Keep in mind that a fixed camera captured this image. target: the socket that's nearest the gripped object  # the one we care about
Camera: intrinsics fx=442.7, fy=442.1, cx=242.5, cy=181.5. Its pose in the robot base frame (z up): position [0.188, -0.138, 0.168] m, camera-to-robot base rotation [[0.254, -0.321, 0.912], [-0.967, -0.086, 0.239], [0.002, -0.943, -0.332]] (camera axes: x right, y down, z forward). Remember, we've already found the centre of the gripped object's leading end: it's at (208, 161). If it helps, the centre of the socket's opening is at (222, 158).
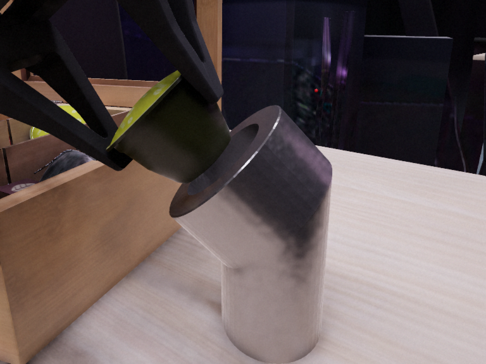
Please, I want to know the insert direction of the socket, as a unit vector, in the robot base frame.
[0.22, -0.64, -0.73]

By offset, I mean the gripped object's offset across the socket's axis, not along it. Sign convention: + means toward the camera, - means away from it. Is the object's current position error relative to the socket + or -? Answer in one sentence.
The error is +.

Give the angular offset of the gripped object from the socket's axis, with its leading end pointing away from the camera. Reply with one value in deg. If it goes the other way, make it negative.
-1

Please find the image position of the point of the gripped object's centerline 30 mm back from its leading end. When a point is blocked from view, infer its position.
(159, 112)

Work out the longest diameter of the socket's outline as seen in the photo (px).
99 px

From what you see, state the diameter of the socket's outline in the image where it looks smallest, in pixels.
22 px

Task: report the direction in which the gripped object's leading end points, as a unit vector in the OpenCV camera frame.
[0.68, 0.68, 0.28]

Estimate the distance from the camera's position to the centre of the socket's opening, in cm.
20.5 cm

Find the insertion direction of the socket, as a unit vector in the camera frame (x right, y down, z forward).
[0.68, 0.67, 0.29]

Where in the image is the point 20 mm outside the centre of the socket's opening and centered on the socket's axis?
(191, 127)

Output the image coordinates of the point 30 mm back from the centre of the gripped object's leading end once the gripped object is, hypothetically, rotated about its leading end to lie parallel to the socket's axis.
(159, 112)

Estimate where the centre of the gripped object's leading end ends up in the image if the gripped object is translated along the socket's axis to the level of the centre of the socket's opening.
(216, 169)
